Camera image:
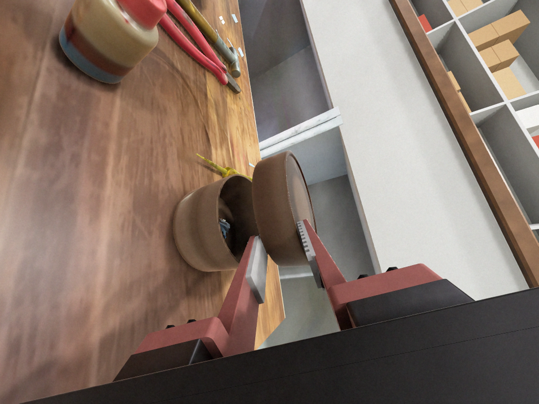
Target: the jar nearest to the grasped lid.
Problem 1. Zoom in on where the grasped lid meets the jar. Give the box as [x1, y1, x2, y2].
[150, 130, 370, 350]
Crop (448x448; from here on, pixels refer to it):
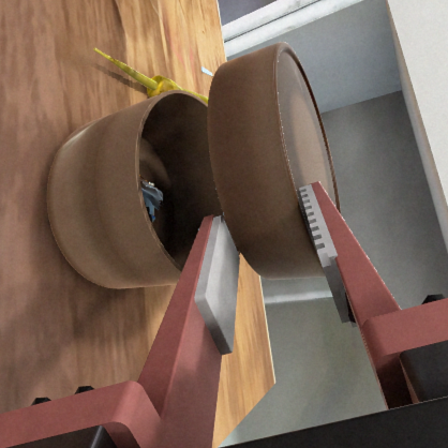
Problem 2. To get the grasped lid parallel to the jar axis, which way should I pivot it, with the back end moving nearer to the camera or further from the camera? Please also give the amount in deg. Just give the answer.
nearer, 3°
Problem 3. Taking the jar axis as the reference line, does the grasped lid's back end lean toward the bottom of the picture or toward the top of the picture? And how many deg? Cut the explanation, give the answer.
down, 1°
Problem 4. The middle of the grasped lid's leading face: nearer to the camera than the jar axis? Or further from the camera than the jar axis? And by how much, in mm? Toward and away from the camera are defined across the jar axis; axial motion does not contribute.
nearer, 6.1 mm
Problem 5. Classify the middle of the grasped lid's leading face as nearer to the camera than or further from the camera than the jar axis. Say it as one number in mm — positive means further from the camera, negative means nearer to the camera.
-6.1
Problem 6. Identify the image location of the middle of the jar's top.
(203, 181)
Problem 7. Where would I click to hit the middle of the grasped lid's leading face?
(259, 166)
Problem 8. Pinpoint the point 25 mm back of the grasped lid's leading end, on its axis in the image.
(313, 154)
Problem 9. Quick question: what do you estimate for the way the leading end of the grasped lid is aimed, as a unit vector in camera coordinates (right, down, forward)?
[-0.91, 0.22, 0.36]
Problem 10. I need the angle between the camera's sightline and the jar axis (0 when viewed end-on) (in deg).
59°
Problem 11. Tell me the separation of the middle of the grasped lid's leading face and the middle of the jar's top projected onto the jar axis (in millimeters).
34.3 mm
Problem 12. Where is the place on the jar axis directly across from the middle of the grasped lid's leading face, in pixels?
(264, 166)
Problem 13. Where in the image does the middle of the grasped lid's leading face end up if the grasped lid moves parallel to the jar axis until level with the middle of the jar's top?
(197, 181)
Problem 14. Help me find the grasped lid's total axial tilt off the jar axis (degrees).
3°
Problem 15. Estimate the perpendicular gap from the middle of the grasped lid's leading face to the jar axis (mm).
6.1 mm
